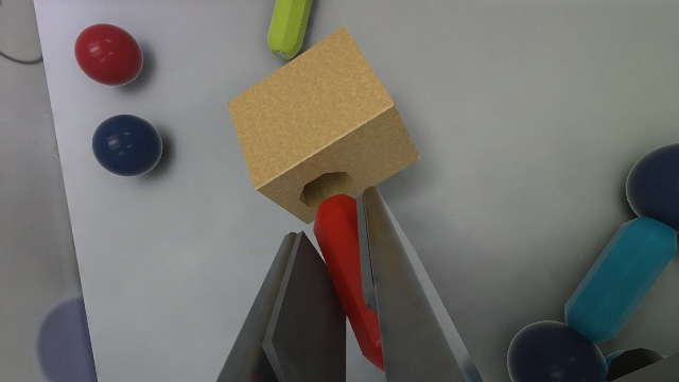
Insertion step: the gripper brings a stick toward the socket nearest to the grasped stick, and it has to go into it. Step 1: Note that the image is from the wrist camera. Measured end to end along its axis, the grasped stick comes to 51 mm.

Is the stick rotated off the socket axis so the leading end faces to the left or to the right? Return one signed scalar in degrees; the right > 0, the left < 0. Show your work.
Leading end at (333, 203)
20 mm back along its center line: (358, 259)
If it were straight, that would be at (357, 258)
The difference has a component of 0.4 px to the right
At about 3.44 px/mm, that's 0.4 / 3.44 = 0.1 mm
Its tail end leans asin(0.1 / 20) = 0° that way
Answer: 0
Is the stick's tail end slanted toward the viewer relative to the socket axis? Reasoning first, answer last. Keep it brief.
If it were straight, the stick would be seen about 60° from end-on
It's seen about 64° from end-on
Its tail end leans 64 - 60 = 4° away from the viewer, so its leading end points toward the viewer
Answer: No
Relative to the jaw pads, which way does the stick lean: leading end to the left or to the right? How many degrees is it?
0°
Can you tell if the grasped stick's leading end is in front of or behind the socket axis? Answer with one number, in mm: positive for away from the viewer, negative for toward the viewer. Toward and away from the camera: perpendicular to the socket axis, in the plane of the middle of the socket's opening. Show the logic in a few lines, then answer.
Leading end at (333, 203), socket at (326, 190)
Gap along the axis ≈ 8.1 mm
Pushed straight in, it lands at (324, 184)
Its miss has a component of 6.3 px toward the viewer
Scale that way ≈ 1.62 px/mm
Offset = 6.3 / 1.62 = 3.9 mm
Answer: -3.9
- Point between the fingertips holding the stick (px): (350, 247)
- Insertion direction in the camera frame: [-0.36, -0.78, 0.52]
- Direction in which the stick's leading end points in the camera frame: [-0.37, -0.80, 0.46]
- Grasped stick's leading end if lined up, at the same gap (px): (335, 209)
